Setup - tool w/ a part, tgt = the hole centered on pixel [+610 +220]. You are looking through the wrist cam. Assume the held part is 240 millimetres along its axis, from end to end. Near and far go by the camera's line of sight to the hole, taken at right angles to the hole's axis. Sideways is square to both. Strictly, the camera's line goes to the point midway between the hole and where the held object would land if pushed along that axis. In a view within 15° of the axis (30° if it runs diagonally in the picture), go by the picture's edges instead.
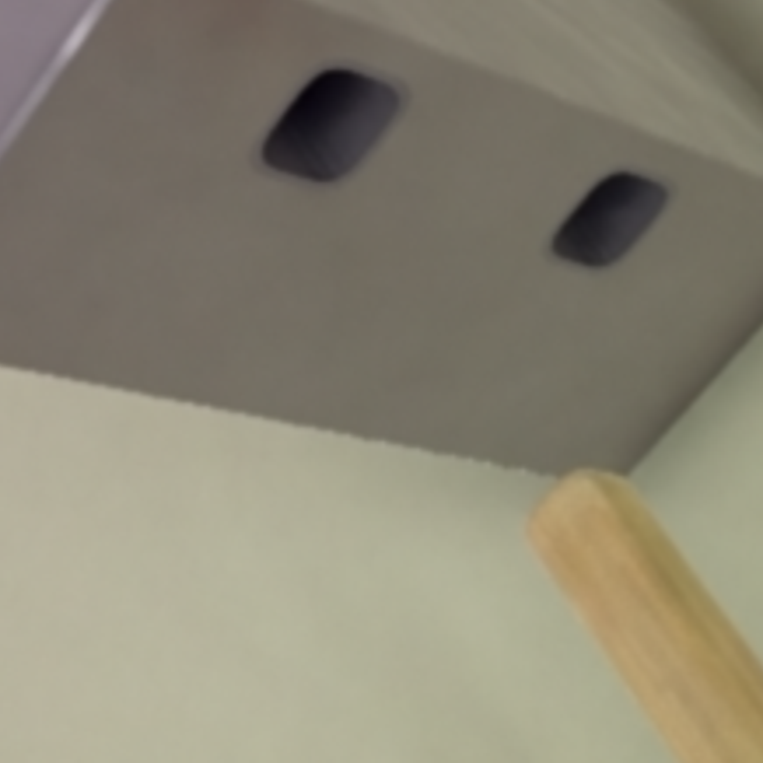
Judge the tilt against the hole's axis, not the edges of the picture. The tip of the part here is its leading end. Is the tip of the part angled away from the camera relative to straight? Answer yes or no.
no

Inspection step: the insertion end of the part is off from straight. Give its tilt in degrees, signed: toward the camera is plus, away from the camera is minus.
2°

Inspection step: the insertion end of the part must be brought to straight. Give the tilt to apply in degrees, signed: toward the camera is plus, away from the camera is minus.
-2°

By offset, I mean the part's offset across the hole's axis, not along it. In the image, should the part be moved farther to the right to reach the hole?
Yes

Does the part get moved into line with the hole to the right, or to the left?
right

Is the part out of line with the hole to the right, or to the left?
left

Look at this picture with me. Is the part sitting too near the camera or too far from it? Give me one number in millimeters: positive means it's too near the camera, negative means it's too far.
+15.8 mm

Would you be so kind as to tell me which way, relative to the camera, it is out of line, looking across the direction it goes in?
Toward the camera
